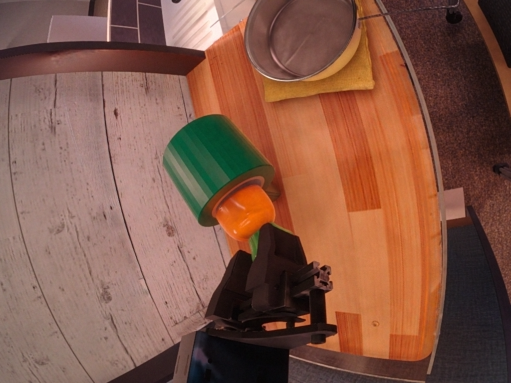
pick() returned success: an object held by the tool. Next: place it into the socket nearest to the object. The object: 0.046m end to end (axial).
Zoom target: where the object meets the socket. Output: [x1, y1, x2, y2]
[190, 150, 290, 250]
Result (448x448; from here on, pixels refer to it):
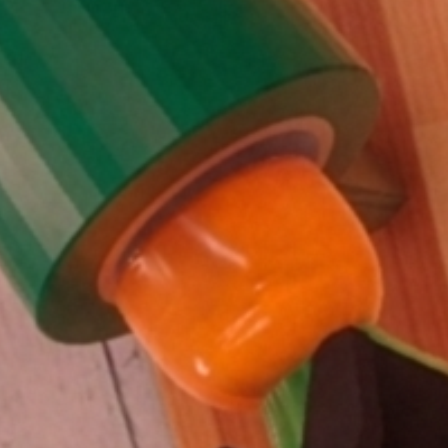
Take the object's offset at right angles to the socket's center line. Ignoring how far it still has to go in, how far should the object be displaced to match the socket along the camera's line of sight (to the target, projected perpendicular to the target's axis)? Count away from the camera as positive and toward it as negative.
-2.6 mm
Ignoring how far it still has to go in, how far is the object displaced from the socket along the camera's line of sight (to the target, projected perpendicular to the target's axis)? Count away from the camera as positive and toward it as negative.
+2.6 mm
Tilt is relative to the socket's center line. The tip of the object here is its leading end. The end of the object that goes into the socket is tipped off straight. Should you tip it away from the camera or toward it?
toward
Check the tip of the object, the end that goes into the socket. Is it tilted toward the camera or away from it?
Away from it
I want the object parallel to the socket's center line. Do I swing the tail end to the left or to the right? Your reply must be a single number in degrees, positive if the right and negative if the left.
+1
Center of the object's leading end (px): [215, 237]
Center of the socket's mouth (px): [218, 217]
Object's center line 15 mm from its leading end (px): [271, 313]
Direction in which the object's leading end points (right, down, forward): [-0.58, -0.73, 0.35]
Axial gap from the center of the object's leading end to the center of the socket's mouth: 1.3 mm
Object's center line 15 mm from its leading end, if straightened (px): [273, 313]
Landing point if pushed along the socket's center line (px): [210, 230]
